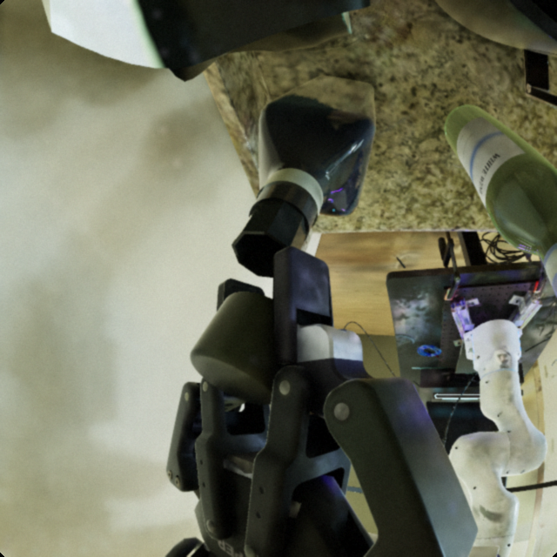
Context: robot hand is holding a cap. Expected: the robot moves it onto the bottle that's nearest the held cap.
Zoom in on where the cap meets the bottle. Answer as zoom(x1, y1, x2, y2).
zoom(150, 180, 380, 410)
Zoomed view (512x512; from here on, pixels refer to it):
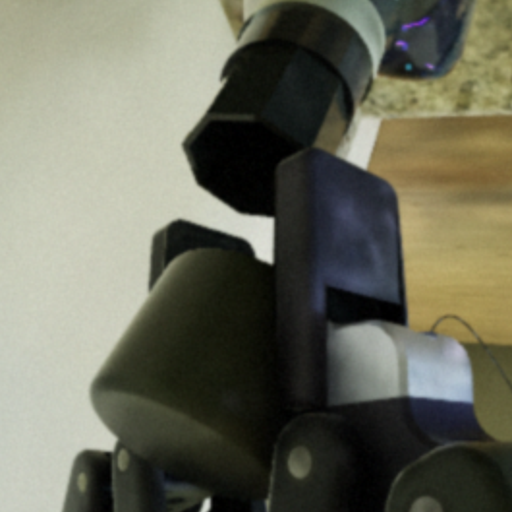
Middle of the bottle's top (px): (249, 169)
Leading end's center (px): (250, 318)
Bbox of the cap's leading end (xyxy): [164, 247, 343, 376]
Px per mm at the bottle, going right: 5.6
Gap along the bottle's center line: 0.024 m
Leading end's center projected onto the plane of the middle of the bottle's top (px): (293, 213)
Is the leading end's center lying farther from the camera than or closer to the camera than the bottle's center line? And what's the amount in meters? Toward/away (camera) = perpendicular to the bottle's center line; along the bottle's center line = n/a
Farther, 0.006 m
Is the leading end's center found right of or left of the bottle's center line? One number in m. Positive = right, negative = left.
0.011
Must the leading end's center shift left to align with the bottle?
Yes
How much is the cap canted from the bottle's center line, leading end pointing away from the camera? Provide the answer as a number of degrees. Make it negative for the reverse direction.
3
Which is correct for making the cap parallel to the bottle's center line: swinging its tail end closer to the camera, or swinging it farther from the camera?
Farther
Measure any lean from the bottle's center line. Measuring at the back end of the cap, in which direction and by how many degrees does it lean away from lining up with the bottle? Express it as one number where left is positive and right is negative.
+5°
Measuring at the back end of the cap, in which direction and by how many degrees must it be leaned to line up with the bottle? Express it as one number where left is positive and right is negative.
-5°
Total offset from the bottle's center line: 0.013 m
